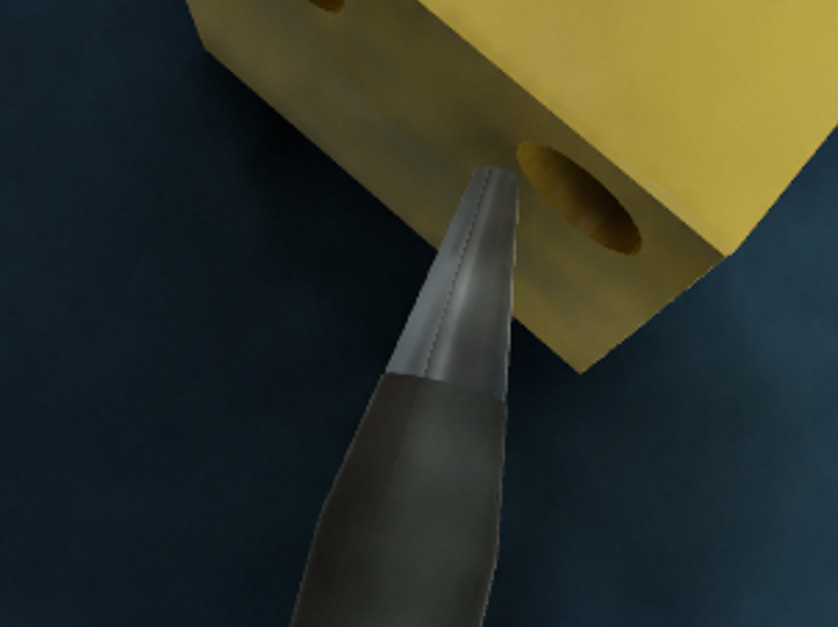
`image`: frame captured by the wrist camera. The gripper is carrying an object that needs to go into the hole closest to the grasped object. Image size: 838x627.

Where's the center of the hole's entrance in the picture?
(578, 199)
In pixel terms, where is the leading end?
(497, 175)
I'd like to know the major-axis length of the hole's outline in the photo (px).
161
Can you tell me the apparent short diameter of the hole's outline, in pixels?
51
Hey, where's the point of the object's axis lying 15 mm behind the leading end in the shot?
(435, 425)
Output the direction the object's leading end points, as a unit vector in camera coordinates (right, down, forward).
[0.22, -0.92, 0.32]
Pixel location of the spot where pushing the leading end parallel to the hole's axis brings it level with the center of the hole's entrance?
(518, 151)
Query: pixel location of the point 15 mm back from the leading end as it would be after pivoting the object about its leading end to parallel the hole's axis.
(322, 365)
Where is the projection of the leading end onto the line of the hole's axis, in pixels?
(556, 223)
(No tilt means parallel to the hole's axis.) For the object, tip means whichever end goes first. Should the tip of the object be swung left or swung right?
It should be swung right.
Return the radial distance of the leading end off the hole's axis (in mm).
4.6
